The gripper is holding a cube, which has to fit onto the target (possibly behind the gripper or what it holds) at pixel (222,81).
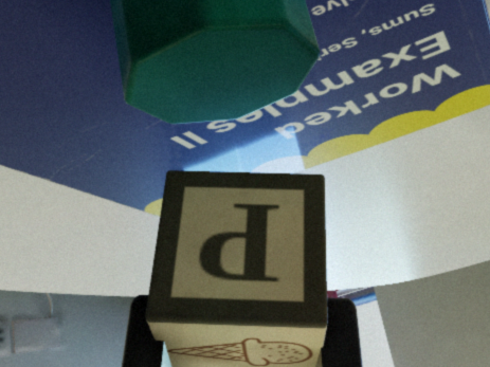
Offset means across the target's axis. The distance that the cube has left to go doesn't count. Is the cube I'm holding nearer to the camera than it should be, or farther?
It's farther than it should be.
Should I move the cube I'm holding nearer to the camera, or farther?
I should move it nearer.
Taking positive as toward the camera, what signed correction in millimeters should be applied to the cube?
+8.7 mm
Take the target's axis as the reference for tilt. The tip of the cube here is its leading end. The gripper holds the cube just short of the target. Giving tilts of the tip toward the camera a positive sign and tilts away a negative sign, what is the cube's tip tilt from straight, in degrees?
-13.8°
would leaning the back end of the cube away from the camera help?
yes
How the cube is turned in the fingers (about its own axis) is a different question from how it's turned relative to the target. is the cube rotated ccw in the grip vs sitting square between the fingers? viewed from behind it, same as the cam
yes
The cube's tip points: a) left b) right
b
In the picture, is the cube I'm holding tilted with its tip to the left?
No
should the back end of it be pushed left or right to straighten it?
right
